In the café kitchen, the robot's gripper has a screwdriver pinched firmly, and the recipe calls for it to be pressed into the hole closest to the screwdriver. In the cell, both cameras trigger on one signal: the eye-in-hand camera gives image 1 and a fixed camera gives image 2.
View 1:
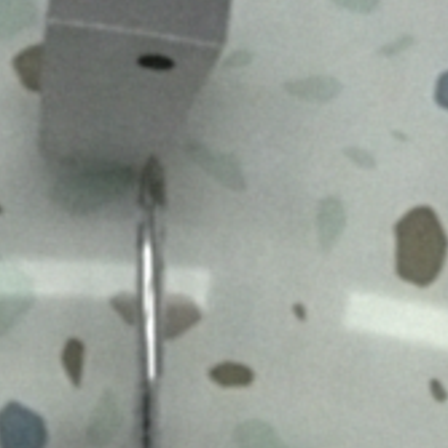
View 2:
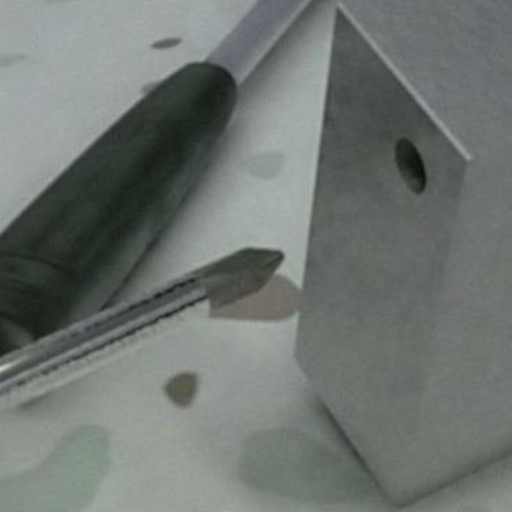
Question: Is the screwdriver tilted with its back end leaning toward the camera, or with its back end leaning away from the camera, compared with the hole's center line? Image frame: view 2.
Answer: Toward
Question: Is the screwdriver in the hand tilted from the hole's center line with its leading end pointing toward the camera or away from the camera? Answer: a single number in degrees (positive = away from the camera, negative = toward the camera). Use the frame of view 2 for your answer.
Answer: 5
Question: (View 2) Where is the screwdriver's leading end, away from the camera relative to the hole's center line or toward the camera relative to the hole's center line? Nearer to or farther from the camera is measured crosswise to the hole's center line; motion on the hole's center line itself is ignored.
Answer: Away
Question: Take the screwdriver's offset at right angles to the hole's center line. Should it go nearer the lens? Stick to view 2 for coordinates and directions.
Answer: Yes
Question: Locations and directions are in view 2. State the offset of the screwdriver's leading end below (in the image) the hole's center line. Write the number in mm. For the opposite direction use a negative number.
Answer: 4.0
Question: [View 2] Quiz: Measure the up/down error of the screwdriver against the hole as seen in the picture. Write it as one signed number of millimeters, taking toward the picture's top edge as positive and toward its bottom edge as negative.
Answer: -4.0 mm
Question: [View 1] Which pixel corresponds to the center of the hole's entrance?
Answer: [155, 62]
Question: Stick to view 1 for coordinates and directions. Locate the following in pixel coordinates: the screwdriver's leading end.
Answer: [153, 155]
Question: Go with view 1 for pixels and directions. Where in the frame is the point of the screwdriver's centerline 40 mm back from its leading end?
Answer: [148, 377]
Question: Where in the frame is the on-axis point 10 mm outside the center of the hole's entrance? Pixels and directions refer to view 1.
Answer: [148, 110]
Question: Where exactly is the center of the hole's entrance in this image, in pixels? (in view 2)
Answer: [410, 166]
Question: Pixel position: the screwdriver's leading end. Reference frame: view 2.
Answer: [282, 255]
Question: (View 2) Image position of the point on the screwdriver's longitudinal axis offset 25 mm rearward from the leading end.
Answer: [67, 354]
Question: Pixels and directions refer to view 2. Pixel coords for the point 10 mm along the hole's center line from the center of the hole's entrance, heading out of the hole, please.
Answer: [331, 195]
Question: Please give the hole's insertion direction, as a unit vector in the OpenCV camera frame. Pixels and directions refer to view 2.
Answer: [0.80, -0.27, 0.54]
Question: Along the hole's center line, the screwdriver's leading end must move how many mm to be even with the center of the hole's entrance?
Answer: 16.9 mm
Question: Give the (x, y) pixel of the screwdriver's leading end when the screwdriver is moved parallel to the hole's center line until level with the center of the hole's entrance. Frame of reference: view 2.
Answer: [417, 202]
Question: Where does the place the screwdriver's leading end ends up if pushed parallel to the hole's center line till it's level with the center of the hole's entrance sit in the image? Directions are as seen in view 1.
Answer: [165, 73]
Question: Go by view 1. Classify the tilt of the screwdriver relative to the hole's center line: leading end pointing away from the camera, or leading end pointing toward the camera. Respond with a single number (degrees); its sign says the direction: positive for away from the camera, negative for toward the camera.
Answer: 2
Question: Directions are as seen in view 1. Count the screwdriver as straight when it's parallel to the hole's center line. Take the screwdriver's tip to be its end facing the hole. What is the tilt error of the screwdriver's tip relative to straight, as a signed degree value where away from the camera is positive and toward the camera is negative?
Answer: +2°
